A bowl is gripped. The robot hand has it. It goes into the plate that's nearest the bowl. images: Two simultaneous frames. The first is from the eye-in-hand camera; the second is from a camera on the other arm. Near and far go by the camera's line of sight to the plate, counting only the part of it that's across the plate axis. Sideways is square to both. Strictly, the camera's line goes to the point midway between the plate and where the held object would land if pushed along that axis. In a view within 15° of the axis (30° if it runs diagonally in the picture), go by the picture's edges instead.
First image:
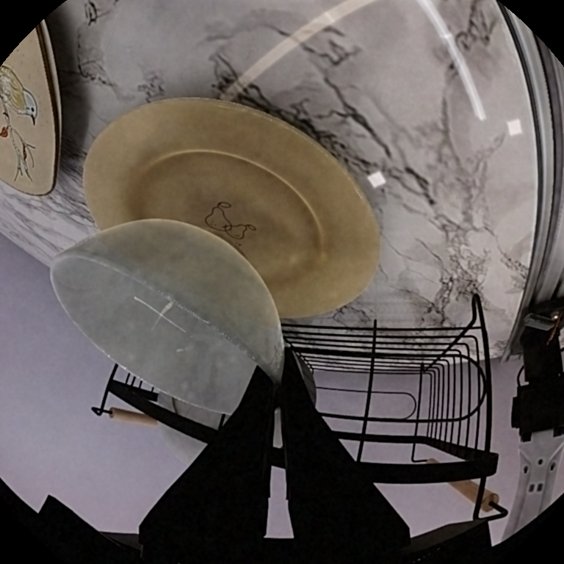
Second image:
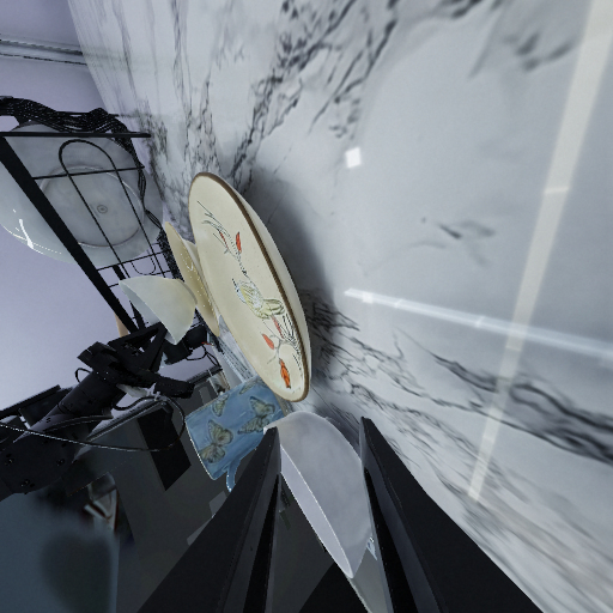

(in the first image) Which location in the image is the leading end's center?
(209, 265)
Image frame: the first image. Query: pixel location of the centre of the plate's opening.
(213, 255)
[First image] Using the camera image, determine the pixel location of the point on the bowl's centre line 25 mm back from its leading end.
(189, 296)
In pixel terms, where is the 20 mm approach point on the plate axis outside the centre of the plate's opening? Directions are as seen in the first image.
(202, 282)
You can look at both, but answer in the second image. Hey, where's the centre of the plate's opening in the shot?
(191, 283)
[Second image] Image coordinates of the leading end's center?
(186, 291)
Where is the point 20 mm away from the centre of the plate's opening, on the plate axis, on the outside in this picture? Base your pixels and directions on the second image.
(179, 287)
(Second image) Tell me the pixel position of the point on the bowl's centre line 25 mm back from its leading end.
(172, 300)
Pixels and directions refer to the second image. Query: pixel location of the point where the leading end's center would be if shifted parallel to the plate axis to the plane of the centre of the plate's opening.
(194, 289)
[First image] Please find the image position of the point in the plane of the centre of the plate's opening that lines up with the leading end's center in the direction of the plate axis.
(216, 247)
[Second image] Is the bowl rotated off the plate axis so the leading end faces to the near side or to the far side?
far side
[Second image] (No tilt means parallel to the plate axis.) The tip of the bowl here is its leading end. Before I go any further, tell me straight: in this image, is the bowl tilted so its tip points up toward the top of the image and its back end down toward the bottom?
Yes
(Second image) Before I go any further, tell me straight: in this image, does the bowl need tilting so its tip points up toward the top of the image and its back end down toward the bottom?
No
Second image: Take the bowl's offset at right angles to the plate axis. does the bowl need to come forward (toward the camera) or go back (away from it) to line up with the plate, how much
back, 1 mm
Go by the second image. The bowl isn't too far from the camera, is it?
No, it isn't.
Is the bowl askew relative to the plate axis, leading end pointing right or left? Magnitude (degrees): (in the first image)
9° right
